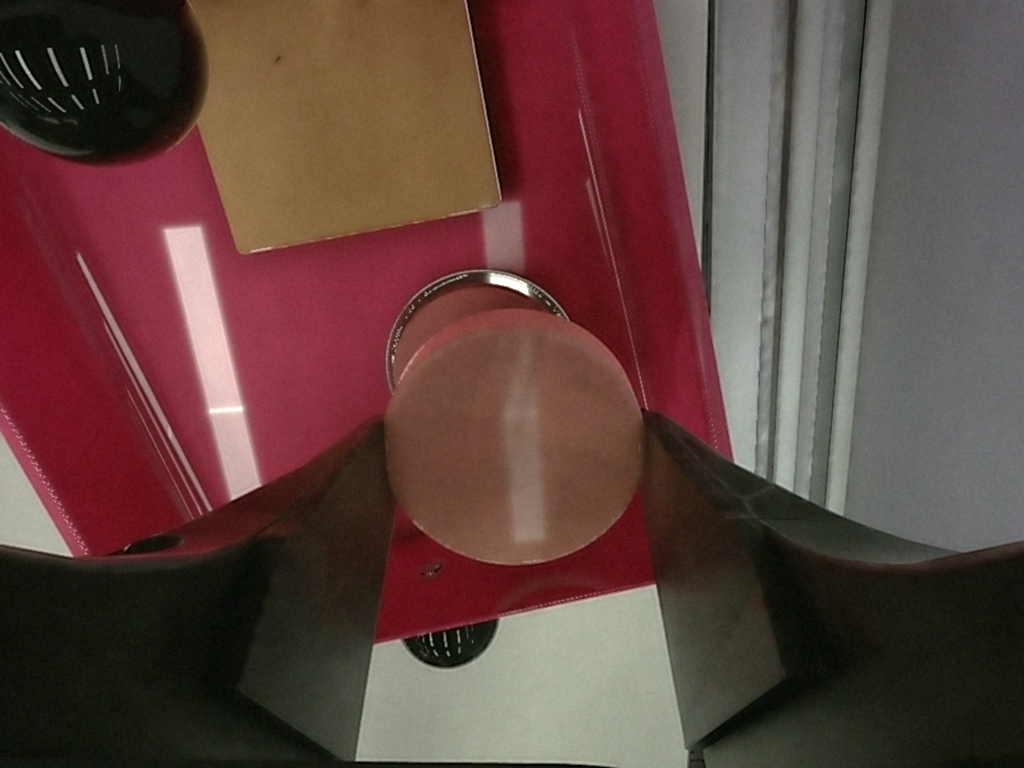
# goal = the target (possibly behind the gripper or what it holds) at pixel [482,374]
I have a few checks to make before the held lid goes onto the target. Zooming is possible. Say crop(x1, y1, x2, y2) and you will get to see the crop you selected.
crop(280, 200, 720, 640)
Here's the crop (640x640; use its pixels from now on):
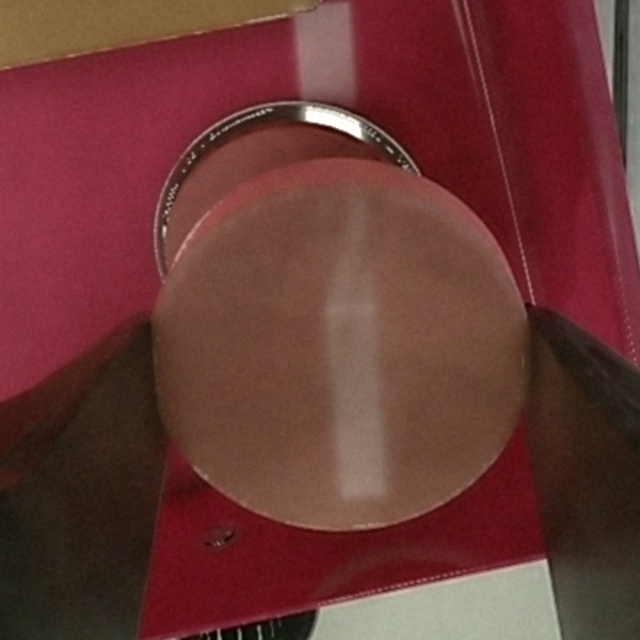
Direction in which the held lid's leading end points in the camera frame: [0.02, -0.34, 0.94]
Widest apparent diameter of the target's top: 259 px
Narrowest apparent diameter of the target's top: 241 px
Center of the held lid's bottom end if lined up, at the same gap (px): (283, 322)
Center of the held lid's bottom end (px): (340, 332)
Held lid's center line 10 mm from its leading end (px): (339, 360)
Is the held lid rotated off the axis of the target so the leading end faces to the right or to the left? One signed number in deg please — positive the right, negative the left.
0
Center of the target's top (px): (294, 254)
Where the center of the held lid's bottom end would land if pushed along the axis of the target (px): (341, 262)
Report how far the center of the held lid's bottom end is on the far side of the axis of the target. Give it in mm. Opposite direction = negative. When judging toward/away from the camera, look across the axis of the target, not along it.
1
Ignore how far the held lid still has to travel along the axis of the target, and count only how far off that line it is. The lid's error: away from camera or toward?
Away from the camera.
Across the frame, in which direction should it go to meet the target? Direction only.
left
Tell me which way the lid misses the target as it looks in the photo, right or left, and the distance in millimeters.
Right, 9 millimeters
